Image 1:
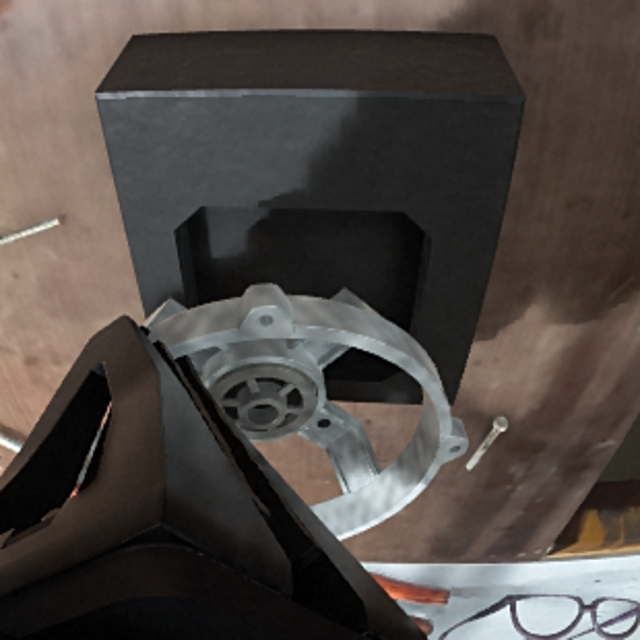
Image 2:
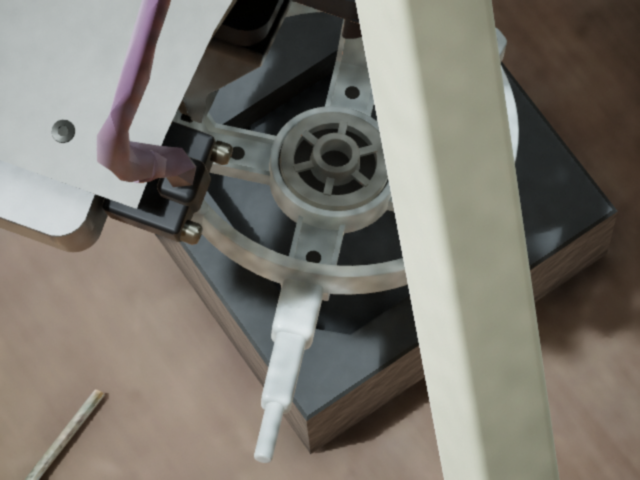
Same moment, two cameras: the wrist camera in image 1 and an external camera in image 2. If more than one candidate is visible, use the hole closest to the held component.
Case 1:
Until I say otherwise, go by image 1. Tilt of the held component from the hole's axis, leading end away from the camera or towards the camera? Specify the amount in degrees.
6.6 degrees away

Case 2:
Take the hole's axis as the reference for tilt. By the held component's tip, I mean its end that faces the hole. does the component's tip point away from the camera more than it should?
yes

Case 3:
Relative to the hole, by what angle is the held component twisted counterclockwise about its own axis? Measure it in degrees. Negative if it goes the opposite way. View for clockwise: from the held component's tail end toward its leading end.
-1.3

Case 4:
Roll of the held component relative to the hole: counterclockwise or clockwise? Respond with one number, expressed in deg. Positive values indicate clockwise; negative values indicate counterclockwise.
1.3

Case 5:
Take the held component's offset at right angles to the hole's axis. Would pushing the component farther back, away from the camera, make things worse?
Yes

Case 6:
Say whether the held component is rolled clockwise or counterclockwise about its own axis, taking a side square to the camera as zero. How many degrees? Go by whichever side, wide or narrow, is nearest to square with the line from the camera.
2.6 degrees clockwise

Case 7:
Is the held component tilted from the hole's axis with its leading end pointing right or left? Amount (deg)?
9.9 degrees left
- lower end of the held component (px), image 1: (259, 378)
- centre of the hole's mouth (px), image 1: (302, 304)
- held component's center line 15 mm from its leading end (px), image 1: (263, 421)
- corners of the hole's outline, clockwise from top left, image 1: (169, 205), (436, 212), (406, 383), (197, 371)
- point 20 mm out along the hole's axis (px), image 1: (296, 358)
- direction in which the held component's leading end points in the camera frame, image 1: [0.04, -0.56, 0.83]
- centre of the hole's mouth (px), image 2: (356, 181)
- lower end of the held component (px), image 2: (332, 178)
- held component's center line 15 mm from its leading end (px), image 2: (337, 148)
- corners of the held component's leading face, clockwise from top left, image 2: (174, 145), (363, 46), (491, 212), (299, 318)
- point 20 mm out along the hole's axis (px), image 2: (355, 155)
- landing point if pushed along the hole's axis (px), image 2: (334, 210)
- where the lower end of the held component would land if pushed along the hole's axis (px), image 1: (269, 310)
